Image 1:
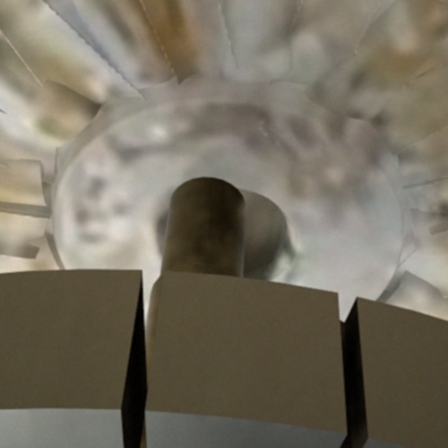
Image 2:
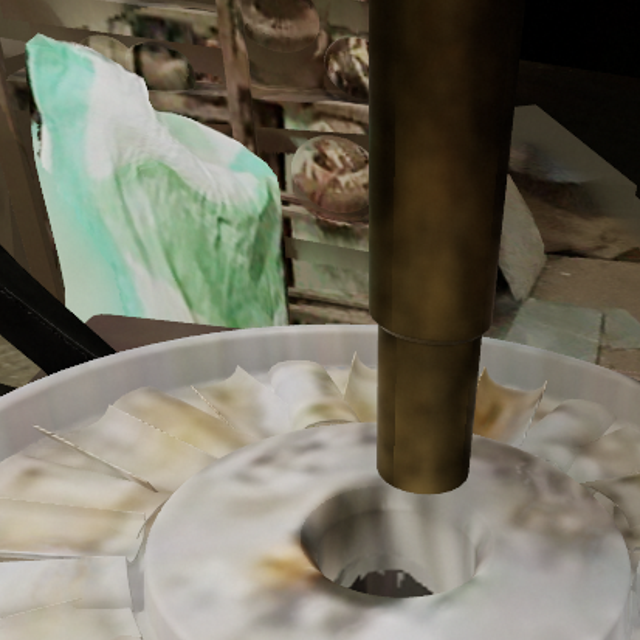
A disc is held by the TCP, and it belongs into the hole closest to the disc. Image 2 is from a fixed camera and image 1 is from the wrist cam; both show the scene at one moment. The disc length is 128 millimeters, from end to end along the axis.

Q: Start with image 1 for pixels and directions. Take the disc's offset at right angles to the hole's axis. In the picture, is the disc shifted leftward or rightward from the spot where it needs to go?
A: It's shifted leftward.

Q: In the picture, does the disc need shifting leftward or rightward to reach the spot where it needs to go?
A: It needs shifting rightward.

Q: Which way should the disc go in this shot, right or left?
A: It should go right.

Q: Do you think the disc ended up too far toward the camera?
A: Yes
